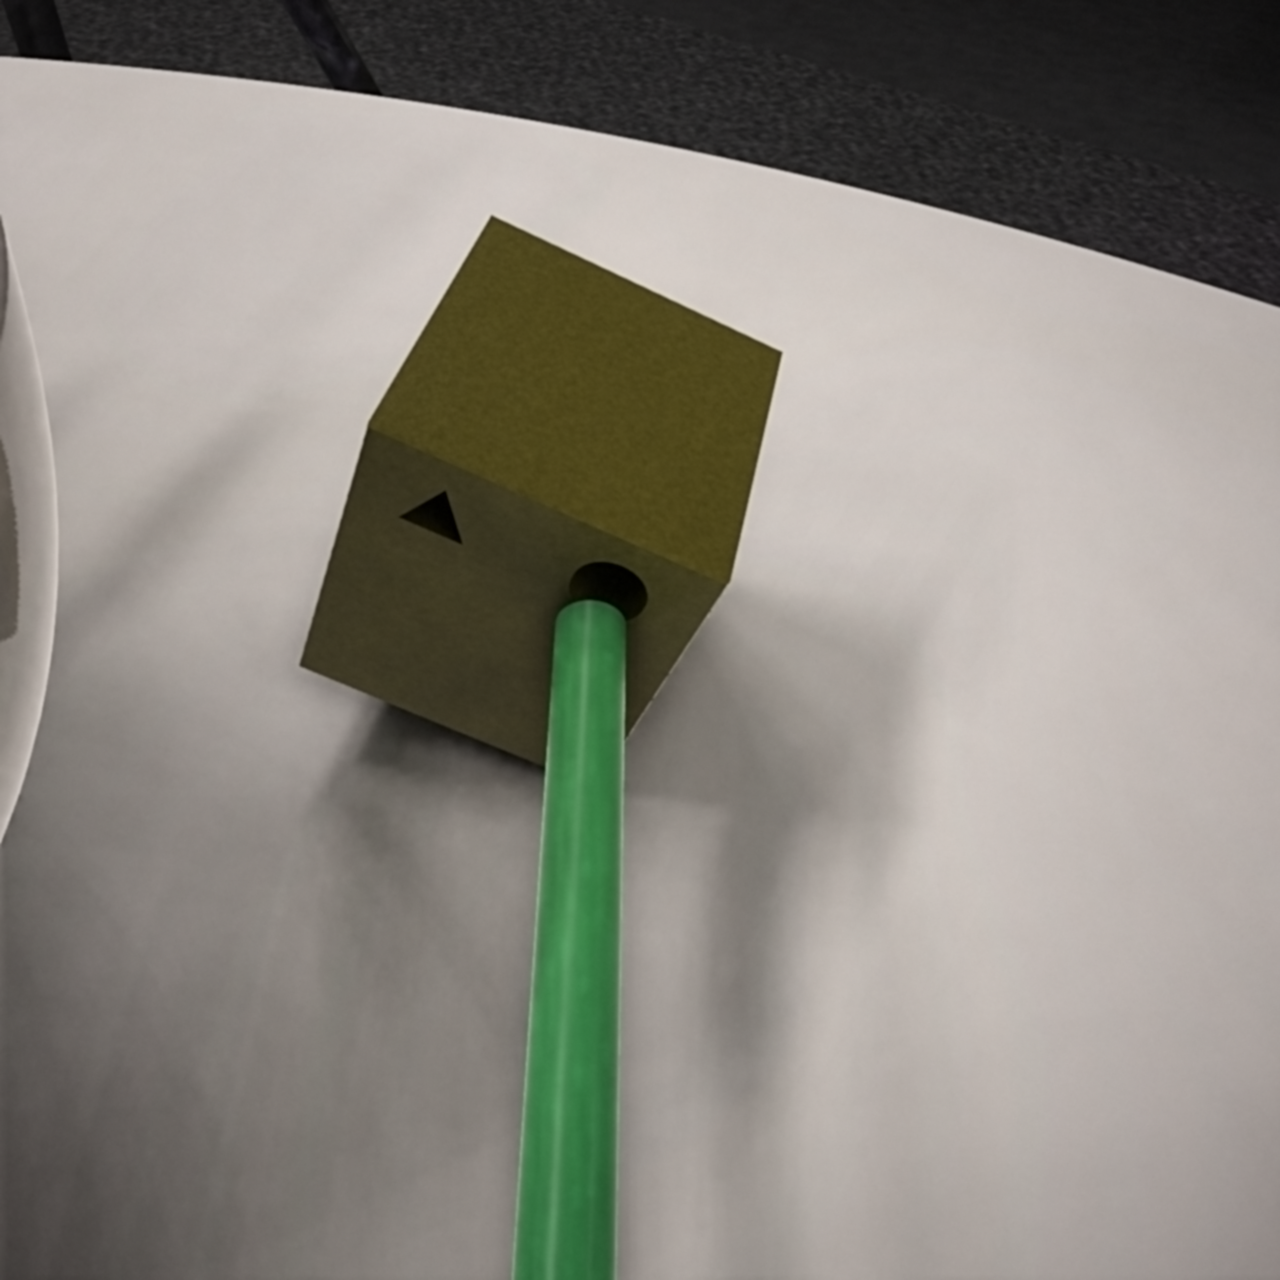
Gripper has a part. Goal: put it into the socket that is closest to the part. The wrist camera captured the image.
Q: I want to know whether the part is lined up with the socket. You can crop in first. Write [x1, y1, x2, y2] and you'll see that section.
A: [340, 540, 700, 900]
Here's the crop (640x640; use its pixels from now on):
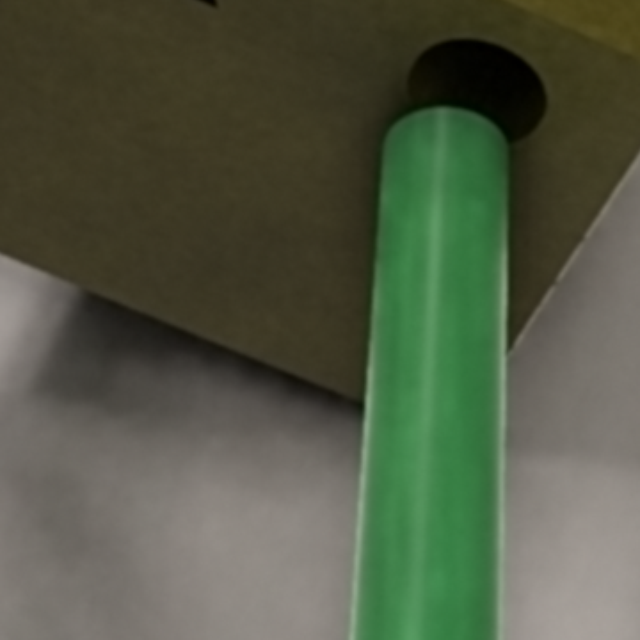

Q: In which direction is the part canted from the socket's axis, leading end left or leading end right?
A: left

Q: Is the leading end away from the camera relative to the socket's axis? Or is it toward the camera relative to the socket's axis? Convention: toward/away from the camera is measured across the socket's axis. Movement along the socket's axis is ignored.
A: away

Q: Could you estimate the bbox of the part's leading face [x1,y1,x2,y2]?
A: [383, 107, 508, 193]

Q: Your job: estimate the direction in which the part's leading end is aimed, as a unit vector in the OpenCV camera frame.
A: [0.01, -0.74, 0.68]

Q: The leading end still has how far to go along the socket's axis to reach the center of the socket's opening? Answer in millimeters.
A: 1.0 mm

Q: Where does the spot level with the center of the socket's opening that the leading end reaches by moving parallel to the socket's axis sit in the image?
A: (449, 140)
